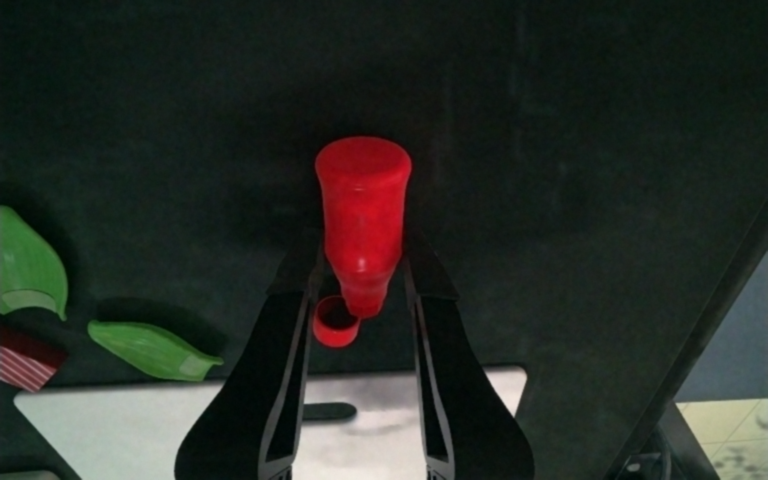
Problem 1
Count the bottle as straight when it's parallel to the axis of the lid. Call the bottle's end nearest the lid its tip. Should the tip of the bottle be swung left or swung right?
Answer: It should be swung left.
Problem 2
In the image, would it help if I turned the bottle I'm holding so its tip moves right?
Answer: No
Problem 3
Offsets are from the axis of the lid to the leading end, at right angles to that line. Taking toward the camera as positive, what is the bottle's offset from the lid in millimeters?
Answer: -2 mm
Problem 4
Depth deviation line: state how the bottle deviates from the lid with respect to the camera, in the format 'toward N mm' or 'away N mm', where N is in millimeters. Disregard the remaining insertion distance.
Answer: away 2 mm
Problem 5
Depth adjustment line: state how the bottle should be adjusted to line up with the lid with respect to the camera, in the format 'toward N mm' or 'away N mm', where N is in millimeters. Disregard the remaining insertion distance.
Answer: toward 2 mm
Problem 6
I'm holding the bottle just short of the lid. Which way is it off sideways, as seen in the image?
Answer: Right.
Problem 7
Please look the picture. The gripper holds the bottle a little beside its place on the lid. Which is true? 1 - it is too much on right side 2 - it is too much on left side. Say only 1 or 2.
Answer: 1
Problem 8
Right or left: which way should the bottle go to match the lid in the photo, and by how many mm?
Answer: Left, 10 mm
